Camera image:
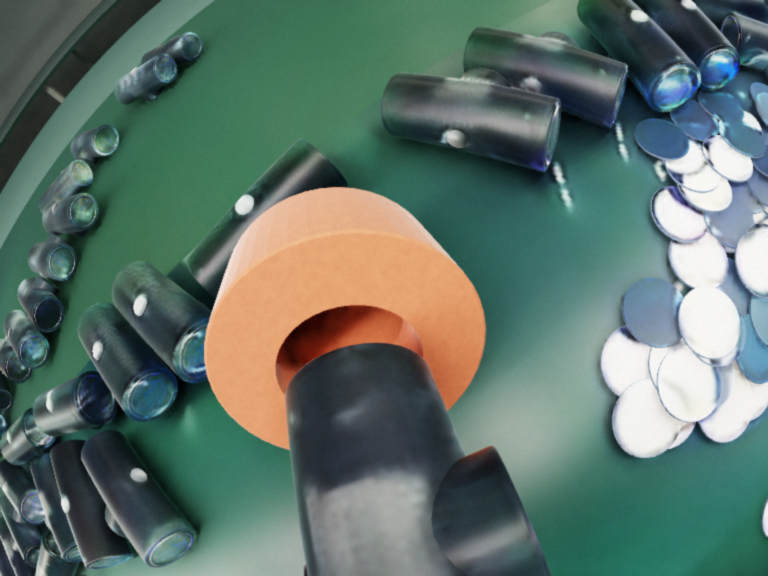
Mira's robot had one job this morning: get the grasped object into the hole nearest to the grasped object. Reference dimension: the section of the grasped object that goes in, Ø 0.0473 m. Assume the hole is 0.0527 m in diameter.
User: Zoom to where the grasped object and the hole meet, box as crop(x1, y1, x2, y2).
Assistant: crop(180, 126, 630, 576)
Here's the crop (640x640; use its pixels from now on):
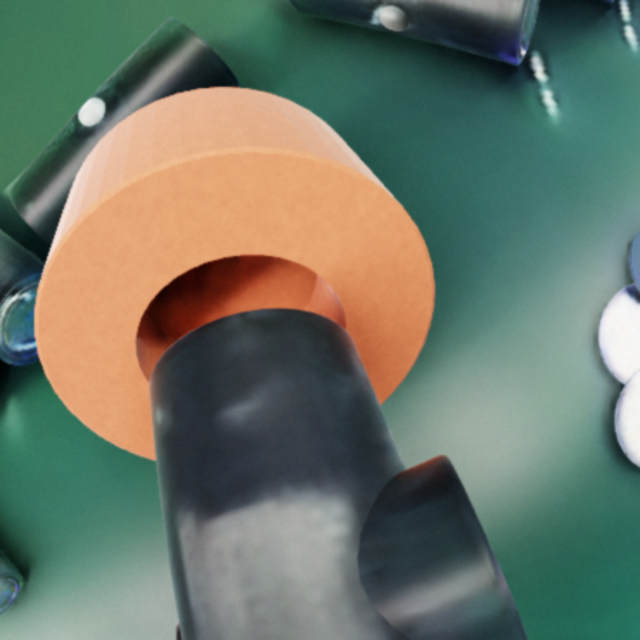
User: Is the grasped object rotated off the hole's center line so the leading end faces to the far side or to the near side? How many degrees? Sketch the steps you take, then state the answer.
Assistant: If it were straight, the grasped object would be seen about 45° from end-on
It's seen about 55° from end-on
Its rear end leans 55 - 45 = 10° to the far side, so its leading end points to the near side
=> near side, 10°
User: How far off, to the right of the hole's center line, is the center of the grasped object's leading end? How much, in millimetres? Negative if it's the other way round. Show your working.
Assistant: Leading end at (254, 375), hole at (243, 346)
Gap along the axis ≈ 13.5 mm
Pushed straight in, it lands at (245, 337)
Its miss has a component of 4.0 px right
Scale that way ≈ 4.06 px/mm
Offset = 4.0 / 4.06 = 1.0 mm
=> 1.0
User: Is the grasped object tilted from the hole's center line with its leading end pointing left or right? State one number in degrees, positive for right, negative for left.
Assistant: 0
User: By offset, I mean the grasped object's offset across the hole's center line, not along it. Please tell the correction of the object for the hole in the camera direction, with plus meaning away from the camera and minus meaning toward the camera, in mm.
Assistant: +2.5 mm
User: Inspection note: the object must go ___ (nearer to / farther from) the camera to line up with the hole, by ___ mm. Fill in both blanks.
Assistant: Farther from, 2.5 mm
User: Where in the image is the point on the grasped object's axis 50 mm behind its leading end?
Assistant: (310, 590)
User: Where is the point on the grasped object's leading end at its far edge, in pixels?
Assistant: (265, 424)
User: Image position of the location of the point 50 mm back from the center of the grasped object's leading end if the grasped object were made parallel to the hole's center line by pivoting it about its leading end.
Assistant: (305, 576)
